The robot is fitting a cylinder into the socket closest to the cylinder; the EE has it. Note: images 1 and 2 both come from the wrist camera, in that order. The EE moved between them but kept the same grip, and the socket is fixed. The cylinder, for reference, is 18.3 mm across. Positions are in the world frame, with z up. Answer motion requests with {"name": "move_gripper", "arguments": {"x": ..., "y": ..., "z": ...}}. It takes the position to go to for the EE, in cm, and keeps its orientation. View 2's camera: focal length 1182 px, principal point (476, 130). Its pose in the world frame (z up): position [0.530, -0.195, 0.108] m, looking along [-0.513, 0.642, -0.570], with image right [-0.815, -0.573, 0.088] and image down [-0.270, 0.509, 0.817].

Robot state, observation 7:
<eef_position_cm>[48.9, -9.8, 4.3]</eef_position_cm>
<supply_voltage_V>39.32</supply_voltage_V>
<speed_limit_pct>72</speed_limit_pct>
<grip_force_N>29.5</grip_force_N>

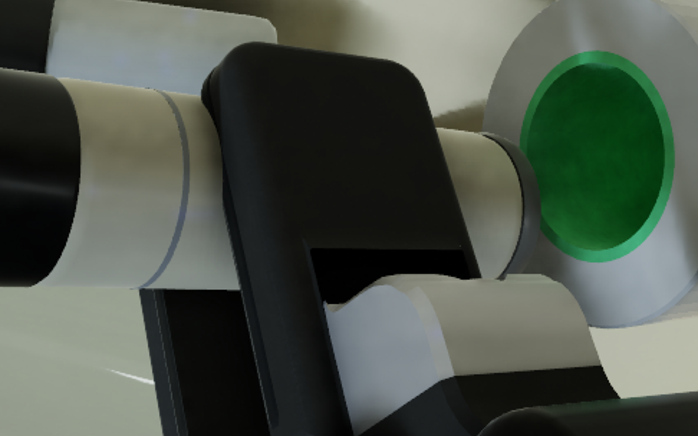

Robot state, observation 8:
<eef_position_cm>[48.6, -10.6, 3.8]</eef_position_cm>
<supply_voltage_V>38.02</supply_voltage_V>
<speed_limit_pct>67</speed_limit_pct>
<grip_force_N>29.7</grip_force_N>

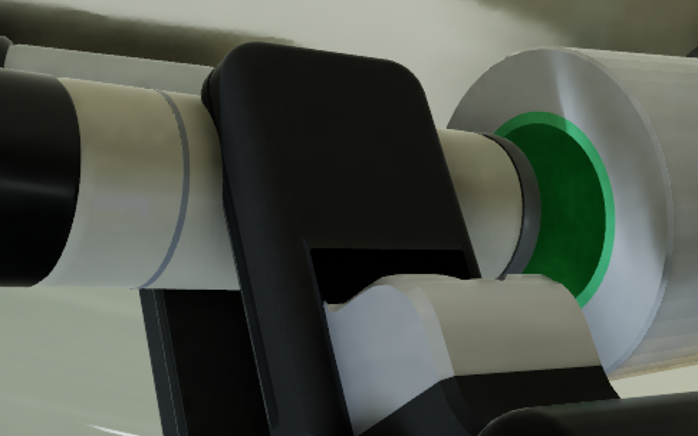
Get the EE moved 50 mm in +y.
{"name": "move_gripper", "arguments": {"x": 48.6, "y": -5.6, "z": 3.8}}
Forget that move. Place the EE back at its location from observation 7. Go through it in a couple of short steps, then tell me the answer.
Now at [48.6, -10.6, 3.8]
Move by [0.3, 0.8, 0.5]
x: 48.6 + 0.3 = 48.9
y: -10.6 + 0.8 = -9.8
z: 3.8 + 0.5 = 4.3
Answer: {"name": "move_gripper", "arguments": {"x": 48.9, "y": -9.8, "z": 4.3}}
